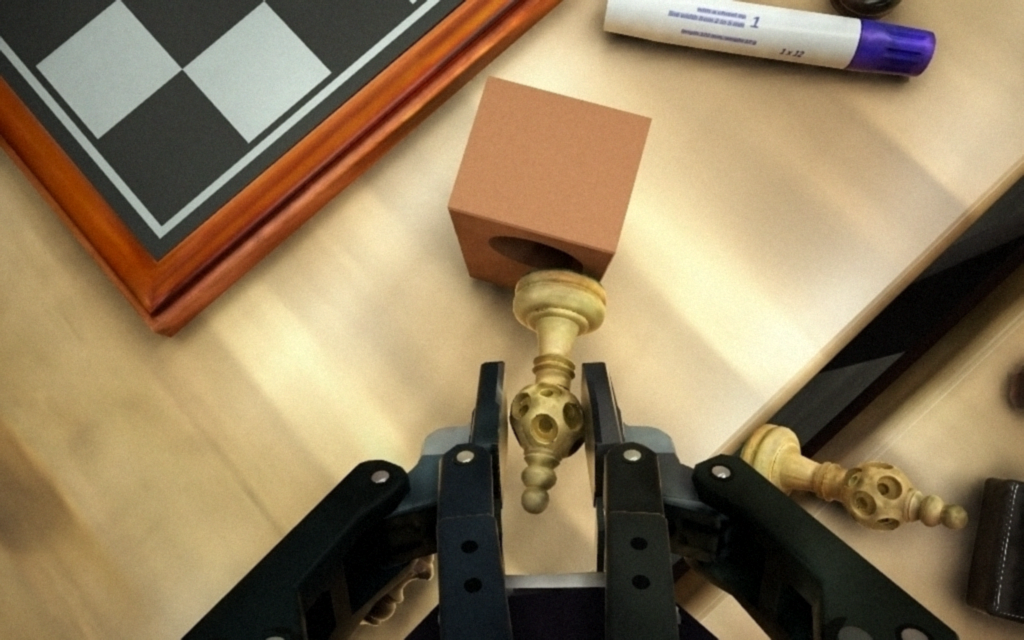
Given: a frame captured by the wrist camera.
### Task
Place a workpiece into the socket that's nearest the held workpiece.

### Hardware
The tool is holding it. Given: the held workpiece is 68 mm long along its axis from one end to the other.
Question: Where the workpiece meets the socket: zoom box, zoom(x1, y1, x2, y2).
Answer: zoom(260, 150, 730, 620)
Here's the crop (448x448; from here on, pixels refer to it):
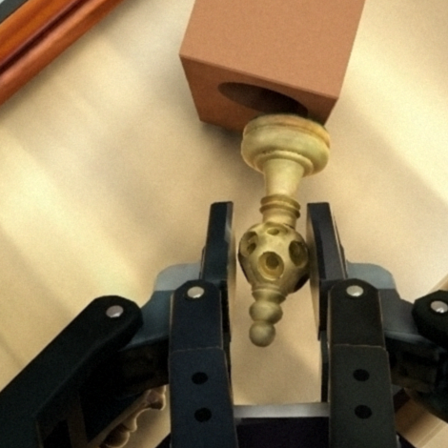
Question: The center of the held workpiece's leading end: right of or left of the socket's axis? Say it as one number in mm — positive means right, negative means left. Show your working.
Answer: Leading end at [287, 133], socket at [262, 100]
Gap along the axis ≈ 5.2 mm
Pushed straight in, it lands at [291, 118]
Its miss has a component of 33.2 px right
Scale that way ≈ 3.21 px/mm
Offset = 33.2 / 3.21 = 10.3 mm
Answer: 10.3
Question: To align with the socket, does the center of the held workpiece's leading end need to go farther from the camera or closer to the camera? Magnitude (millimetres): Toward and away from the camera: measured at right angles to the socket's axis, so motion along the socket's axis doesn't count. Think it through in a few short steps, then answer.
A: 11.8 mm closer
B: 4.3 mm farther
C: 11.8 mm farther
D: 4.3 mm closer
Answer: Leading end at [287, 133], socket at [262, 100]
Gap along the axis ≈ 5.2 mm
Pushed straight in, it lands at [291, 118]
Its miss has a component of 9.0 px farther from the camera
Scale that way ≈ 0.76 px/mm
Offset = 9.0 / 0.76 = 11.8 mm
Answer: A
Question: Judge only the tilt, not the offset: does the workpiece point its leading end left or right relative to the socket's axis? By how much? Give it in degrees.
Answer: 8 deg left
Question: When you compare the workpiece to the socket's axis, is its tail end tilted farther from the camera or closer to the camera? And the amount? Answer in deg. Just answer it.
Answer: 17 deg closer
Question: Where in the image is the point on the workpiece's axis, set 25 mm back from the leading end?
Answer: [278, 205]
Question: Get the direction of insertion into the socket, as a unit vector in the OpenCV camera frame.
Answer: [0.28, -0.95, 0.15]
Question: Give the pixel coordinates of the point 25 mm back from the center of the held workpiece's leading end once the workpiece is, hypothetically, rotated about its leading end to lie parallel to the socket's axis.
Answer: [265, 208]
